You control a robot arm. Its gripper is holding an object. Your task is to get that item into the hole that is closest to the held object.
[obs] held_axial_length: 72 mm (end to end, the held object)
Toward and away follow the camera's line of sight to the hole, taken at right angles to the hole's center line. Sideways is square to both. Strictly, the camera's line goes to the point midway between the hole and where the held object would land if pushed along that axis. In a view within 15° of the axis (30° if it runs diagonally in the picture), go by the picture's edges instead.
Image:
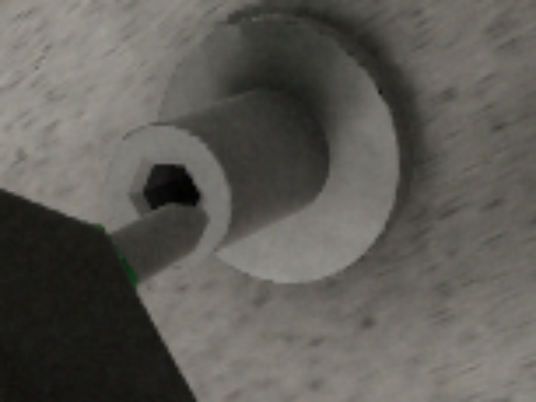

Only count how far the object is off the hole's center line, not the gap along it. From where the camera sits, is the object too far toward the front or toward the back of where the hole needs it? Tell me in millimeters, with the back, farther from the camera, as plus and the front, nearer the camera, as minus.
-16.9 mm
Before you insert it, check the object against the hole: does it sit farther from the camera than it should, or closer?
Closer
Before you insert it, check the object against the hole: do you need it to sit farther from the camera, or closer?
Farther
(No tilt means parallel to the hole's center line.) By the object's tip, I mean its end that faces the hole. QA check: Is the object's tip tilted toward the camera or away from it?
The tip is tilted 4° away from the camera.
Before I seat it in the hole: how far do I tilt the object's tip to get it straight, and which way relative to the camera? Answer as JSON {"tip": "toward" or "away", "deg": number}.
{"tip": "toward", "deg": 4}
